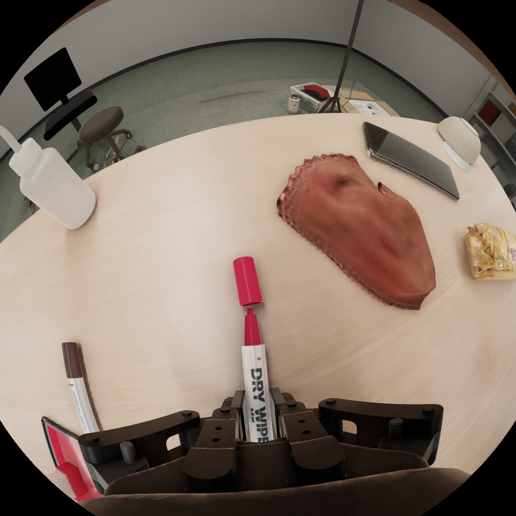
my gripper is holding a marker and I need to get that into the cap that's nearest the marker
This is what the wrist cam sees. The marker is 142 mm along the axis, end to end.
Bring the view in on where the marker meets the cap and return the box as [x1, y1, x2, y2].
[200, 250, 300, 350]
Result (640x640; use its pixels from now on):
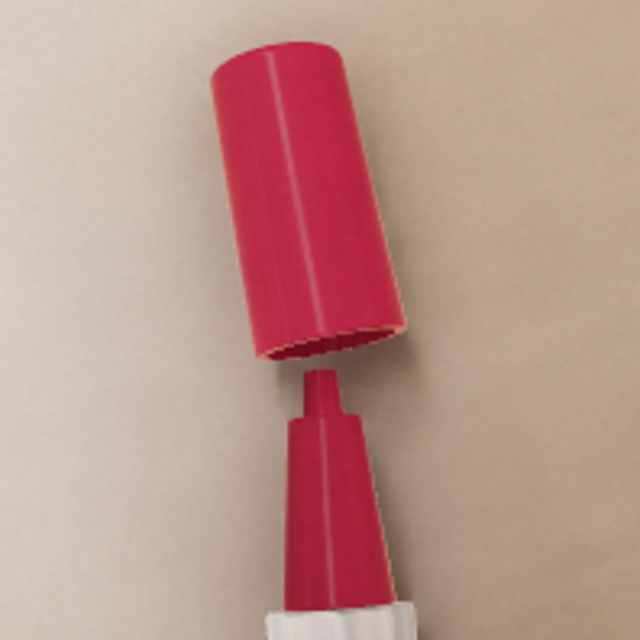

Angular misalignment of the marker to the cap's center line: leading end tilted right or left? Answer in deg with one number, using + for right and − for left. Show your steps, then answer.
Leading end at (319, 371)
20 mm back along its center line: (335, 556)
If it were straight, that would be at (358, 552)
The difference has a component of 22.9 px left
At about 9.54 px/mm, that's 22.9 / 9.54 = 2.4 mm
Its tail end leans asin(2.4 / 20) = 7° that way, so its leading end points right
Answer: 7

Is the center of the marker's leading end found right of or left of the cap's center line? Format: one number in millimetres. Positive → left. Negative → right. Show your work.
Leading end at (319, 371), cap at (331, 344)
Gap along the axis ≈ 2.6 mm
Pushed straight in, it lands at (314, 348)
Its miss has a component of 16.9 px left
Scale that way ≈ 9.33 px/mm
Offset = 16.9 / 9.33 = 1.8 mm
Answer: 1.8

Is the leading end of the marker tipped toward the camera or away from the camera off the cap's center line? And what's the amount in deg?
Away, 2°

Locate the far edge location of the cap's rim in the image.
(332, 351)

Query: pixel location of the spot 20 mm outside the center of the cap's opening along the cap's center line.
(369, 525)

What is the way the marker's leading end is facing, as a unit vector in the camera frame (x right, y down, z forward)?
[-0.09, -0.93, 0.37]
